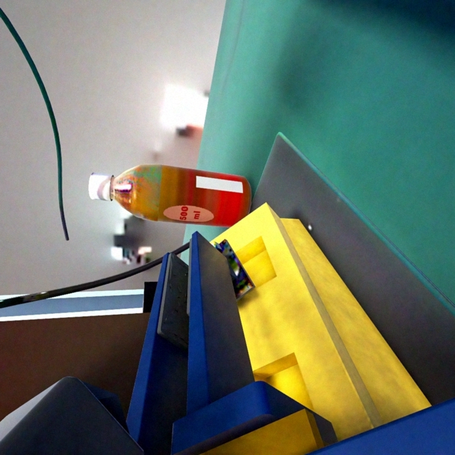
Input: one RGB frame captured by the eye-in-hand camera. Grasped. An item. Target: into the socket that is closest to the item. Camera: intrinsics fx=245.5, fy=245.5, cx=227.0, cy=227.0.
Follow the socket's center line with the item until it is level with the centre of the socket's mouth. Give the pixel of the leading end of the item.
[234, 290]

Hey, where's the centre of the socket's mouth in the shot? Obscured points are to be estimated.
[245, 267]

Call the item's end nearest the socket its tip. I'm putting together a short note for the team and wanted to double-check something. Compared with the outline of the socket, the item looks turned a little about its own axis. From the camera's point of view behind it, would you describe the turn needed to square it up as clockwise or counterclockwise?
Clockwise

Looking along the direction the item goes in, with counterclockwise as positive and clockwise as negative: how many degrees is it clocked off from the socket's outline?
8°

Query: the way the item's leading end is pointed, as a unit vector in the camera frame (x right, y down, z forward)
[0.51, 0.33, 0.79]

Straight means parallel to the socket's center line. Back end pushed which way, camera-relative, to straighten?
Away from the camera.

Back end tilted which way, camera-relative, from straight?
Toward the camera.

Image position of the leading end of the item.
[218, 279]

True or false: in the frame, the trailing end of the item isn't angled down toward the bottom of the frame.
False

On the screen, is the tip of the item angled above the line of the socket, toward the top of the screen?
Yes
